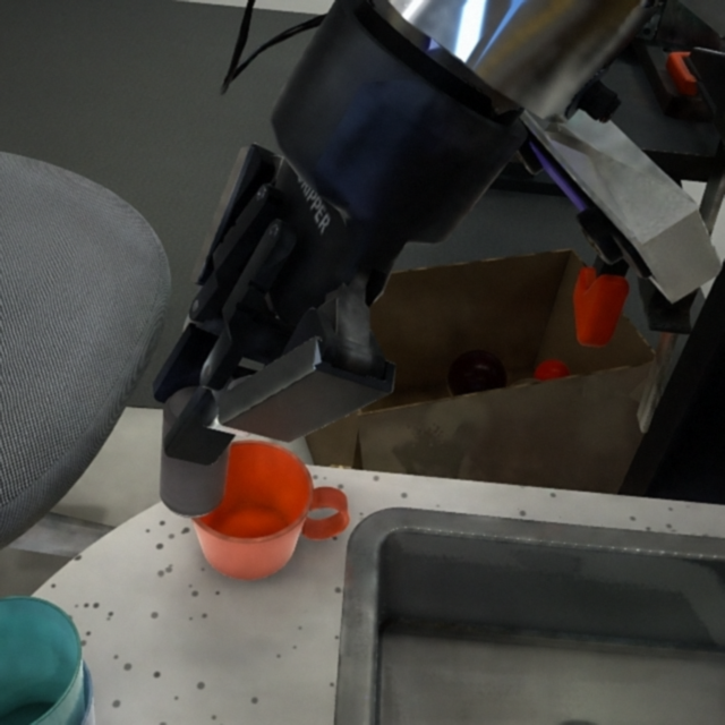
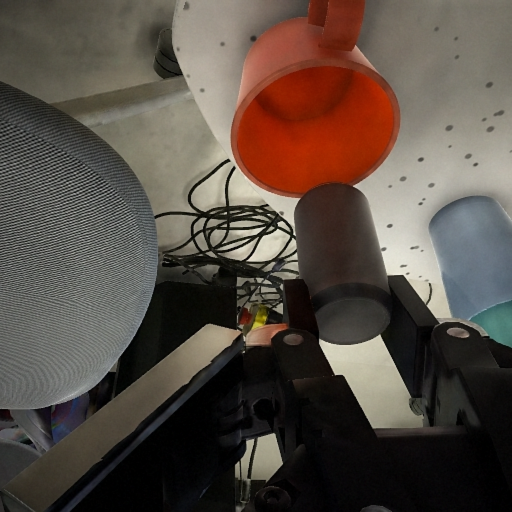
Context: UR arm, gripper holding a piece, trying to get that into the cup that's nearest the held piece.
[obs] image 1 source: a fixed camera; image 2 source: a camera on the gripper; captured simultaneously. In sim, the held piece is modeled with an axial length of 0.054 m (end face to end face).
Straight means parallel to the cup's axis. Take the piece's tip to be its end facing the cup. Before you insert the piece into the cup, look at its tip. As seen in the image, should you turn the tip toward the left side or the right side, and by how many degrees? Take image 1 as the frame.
The right side, 5 degrees

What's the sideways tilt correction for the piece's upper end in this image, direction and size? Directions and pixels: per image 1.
Left, 5°

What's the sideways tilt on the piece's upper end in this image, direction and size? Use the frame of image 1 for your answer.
Right, 5°

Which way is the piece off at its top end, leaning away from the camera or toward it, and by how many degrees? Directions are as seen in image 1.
Away from the camera, 5°

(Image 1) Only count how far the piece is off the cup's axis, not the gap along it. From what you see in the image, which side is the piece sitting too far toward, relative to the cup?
The left

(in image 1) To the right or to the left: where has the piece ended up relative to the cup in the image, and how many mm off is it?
To the left, 25 mm

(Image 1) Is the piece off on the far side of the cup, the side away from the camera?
No
